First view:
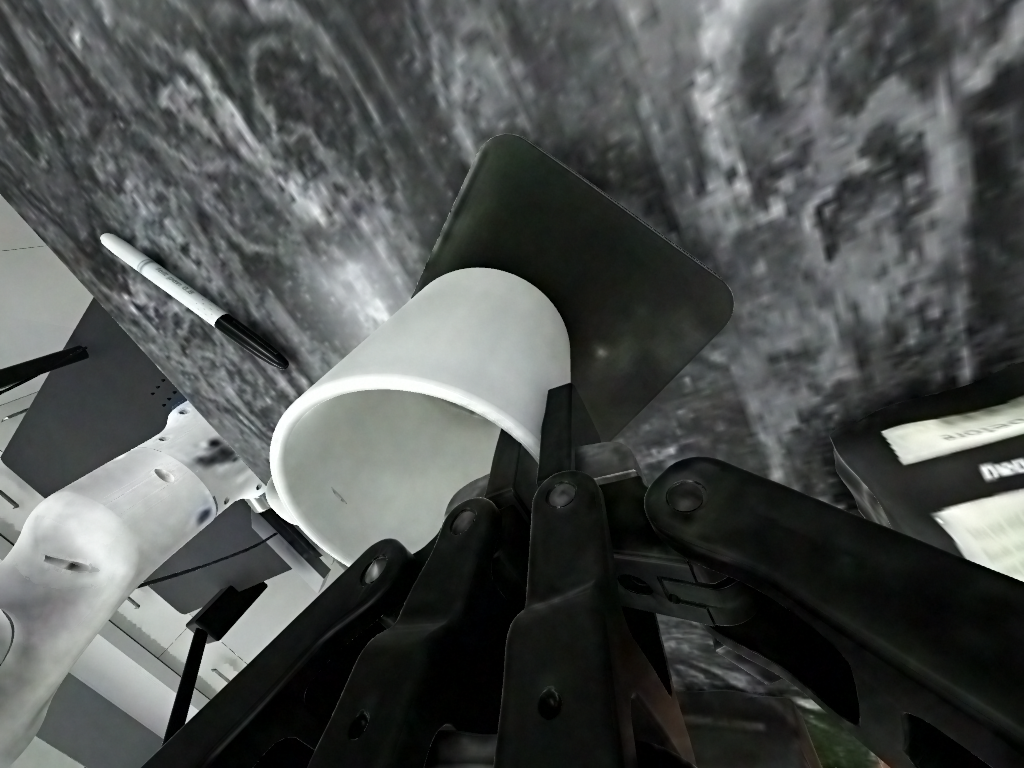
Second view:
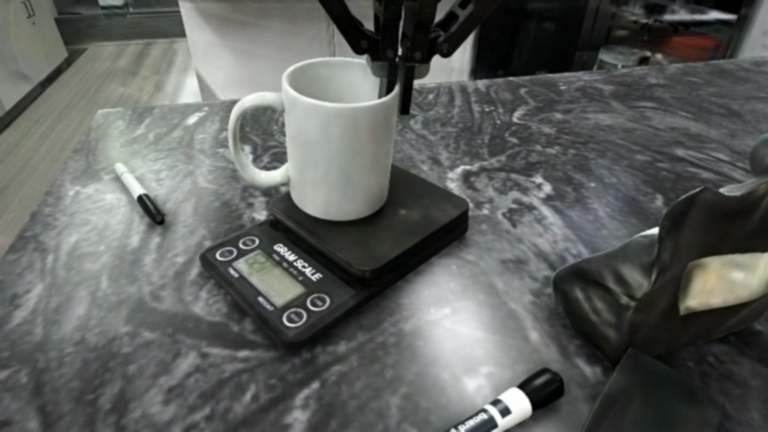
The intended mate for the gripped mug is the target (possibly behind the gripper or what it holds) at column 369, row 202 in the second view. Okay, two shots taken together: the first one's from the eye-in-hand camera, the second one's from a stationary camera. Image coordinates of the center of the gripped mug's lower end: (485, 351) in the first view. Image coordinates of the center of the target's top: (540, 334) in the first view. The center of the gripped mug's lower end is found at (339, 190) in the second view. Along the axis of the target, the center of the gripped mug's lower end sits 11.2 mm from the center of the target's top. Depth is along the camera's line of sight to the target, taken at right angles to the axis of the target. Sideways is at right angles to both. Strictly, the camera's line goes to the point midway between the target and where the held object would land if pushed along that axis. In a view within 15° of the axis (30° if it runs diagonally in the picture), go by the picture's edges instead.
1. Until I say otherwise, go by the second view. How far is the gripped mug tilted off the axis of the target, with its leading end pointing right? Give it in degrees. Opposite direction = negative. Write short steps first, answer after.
Leading end at (339, 190)
50 mm back along its center line: (340, 137)
If it were straight, that would be at (336, 135)
The difference has a component of 4.5 px right
At about 1.32 px/mm, that's 4.5 / 1.32 = 3.4 mm
Its tail end leans asin(3.4 / 50) = 4° that way, so its leading end points left
So: -4
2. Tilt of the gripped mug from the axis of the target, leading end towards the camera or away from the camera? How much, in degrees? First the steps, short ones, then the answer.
If it were straight, the gripped mug would be seen about 58° from end-on
It's seen about 53° from end-on
Its tail end leans 58 - 53 = 5° towards the camera, so its leading end points away from the camera
So: 5 degrees away
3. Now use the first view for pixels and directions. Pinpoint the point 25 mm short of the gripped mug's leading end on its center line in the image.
(474, 377)
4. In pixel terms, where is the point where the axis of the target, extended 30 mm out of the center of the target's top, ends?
(528, 359)
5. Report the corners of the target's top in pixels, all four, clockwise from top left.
(491, 115), (753, 300), (572, 481), (381, 360)
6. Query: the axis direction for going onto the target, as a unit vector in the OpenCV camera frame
[0.22, -0.46, 0.86]
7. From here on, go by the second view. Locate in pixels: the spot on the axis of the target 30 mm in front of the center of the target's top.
(369, 171)
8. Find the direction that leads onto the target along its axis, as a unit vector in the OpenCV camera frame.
[-0.01, 0.82, 0.58]
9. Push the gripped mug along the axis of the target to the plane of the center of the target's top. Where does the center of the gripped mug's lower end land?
(340, 202)
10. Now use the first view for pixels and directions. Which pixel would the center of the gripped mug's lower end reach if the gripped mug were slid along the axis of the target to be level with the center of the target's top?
(492, 342)
